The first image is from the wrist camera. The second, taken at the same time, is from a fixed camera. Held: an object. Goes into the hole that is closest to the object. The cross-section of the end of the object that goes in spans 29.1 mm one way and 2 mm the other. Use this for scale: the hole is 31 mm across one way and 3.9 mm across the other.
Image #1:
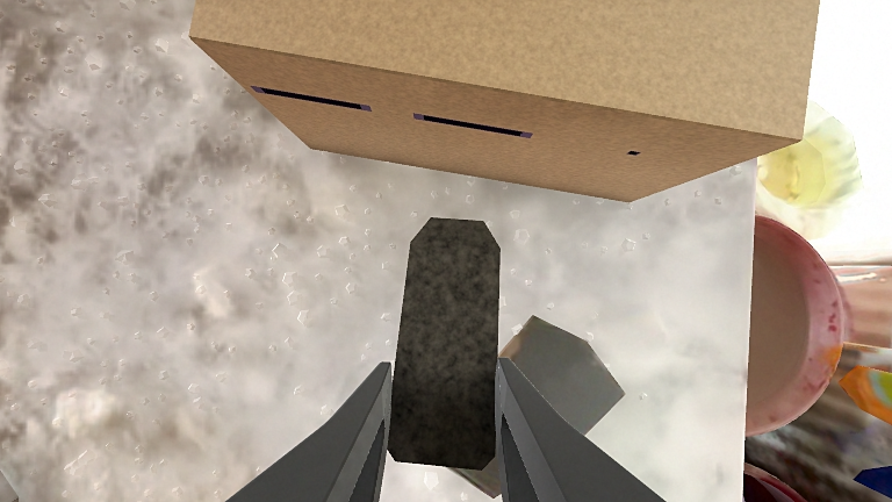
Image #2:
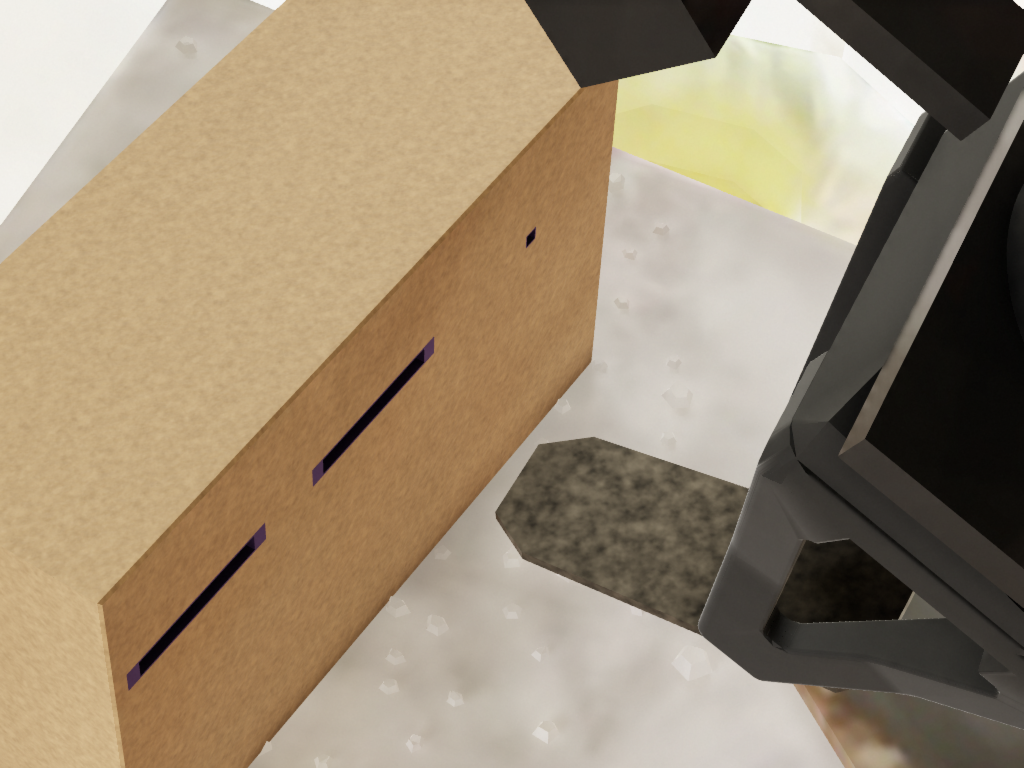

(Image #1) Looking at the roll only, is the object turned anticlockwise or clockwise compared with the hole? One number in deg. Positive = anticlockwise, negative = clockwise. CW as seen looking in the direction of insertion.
4
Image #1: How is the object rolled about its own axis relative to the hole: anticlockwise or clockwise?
anticlockwise
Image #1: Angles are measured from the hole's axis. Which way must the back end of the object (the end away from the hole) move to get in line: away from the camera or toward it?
Away from the camera
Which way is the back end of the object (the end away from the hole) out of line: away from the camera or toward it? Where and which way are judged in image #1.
Toward it
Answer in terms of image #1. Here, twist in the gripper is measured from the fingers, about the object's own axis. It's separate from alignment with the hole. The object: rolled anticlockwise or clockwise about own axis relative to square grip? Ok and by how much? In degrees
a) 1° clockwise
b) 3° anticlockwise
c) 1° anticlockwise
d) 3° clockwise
b
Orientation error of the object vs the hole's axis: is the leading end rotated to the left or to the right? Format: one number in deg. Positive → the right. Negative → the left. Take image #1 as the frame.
-5
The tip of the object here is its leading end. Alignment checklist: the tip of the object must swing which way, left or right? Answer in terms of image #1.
right
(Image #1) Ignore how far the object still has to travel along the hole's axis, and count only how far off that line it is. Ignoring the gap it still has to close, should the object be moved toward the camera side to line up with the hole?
No
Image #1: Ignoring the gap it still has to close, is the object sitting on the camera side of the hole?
Yes
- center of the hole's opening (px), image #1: [472, 125]
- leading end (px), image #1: [457, 219]
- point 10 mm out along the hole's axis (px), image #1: [467, 157]
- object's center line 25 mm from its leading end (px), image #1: [450, 302]
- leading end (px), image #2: [517, 481]
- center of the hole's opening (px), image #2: [374, 410]
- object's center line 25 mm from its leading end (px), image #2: [648, 530]
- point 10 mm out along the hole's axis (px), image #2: [421, 435]
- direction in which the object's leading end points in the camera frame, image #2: [-0.88, -0.32, 0.35]
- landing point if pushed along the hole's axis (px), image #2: [374, 404]
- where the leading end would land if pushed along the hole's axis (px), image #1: [473, 124]
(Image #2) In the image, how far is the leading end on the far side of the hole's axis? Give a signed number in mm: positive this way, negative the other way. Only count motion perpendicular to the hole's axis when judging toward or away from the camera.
-1
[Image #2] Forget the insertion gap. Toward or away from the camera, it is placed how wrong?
Too much toward the camera
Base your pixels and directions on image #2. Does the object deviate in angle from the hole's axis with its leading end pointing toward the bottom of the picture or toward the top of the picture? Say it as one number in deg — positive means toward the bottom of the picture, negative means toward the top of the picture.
7
